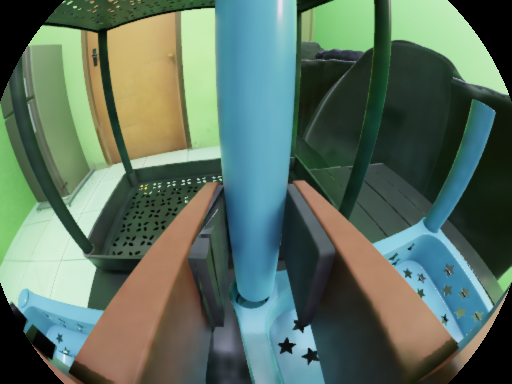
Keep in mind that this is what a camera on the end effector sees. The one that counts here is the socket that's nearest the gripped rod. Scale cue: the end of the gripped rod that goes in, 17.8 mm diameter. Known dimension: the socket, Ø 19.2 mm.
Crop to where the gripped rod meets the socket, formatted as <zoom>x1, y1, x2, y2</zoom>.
<zoom>170, 180, 340, 350</zoom>
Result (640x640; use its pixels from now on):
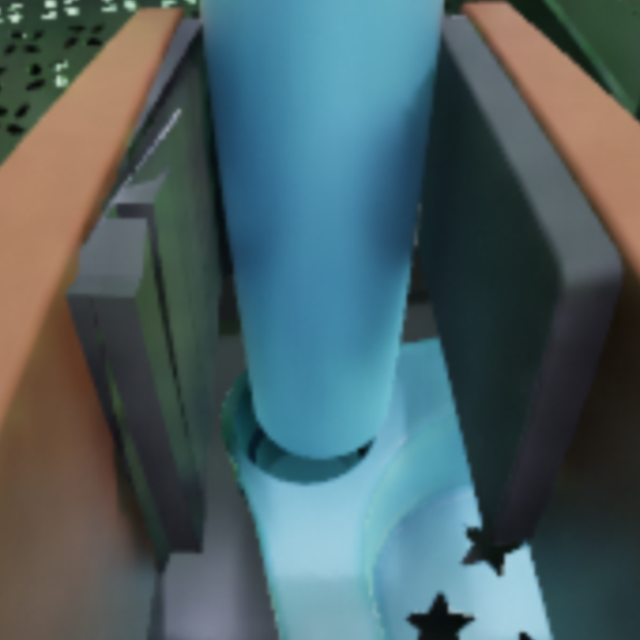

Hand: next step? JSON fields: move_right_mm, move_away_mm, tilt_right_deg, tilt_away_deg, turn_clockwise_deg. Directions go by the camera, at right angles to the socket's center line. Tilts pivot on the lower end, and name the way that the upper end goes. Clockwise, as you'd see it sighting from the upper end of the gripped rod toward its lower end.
{"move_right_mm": -2.1, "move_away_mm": -0.3, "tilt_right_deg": 0, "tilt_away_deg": -8, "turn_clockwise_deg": 0}

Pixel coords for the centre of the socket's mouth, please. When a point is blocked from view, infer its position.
(305, 418)

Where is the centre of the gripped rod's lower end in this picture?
(321, 405)

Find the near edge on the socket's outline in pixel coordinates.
(306, 483)

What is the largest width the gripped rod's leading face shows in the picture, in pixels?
133 px

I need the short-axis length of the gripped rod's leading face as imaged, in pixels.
108 px

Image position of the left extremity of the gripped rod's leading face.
(254, 405)

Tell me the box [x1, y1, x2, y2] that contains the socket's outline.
[234, 358, 376, 482]

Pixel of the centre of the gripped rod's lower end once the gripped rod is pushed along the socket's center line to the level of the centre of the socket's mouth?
(321, 415)

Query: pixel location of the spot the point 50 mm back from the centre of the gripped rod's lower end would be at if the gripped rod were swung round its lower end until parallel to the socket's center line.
(324, 142)
